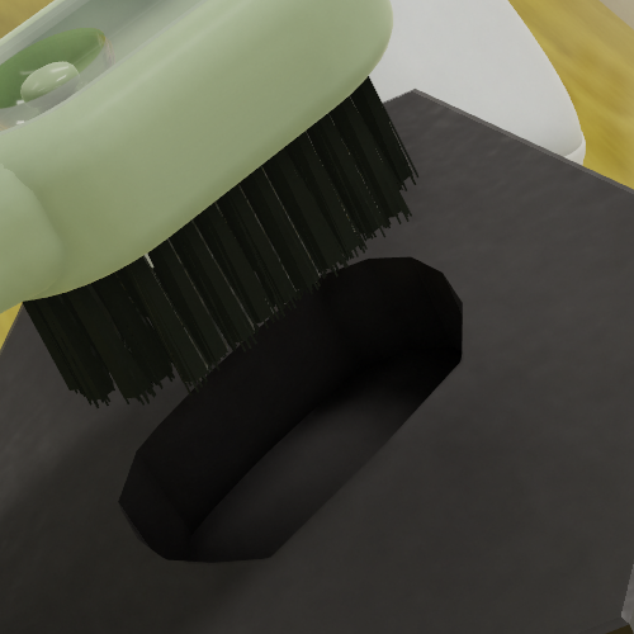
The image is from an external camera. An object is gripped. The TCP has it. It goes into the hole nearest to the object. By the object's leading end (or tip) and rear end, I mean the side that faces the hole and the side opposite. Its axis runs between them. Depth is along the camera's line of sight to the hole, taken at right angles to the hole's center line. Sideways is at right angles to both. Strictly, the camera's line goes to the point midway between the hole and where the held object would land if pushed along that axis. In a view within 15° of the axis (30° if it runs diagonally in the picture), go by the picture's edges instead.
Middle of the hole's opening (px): (296, 405)
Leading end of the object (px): (248, 281)
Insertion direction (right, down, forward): [0.36, 0.64, 0.68]
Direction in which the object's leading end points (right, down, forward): [0.41, 0.78, 0.48]
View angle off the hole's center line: 45 deg
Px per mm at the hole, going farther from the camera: 5.0
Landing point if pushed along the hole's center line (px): (321, 412)
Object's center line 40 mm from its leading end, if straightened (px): (125, 59)
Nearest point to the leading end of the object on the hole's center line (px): (222, 275)
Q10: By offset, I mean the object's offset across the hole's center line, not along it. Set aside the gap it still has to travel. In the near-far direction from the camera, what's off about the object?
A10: It's too near the camera.
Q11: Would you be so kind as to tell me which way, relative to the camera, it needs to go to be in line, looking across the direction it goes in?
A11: Away from the camera
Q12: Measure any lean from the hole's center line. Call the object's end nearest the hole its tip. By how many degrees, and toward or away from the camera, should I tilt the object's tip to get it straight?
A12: 14 degrees, away from the camera.
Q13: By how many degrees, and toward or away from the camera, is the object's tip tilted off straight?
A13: 14 degrees, toward the camera.
